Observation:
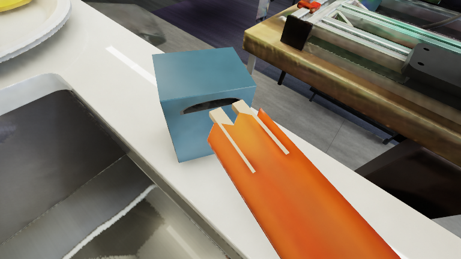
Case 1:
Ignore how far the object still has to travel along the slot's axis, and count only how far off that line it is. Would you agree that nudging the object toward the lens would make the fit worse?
Yes

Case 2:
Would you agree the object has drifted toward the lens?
Yes

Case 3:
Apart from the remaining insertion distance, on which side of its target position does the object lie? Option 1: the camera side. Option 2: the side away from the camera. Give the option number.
1

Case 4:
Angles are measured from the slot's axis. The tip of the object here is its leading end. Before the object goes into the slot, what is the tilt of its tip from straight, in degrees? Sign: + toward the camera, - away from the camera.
+3°

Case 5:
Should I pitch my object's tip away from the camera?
Yes.

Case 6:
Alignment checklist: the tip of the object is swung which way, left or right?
left

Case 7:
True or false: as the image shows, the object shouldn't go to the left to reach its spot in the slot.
False

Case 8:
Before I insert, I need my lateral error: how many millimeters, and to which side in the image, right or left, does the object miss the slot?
5 mm, right

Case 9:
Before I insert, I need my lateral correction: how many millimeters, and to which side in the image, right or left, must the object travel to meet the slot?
5 mm, left
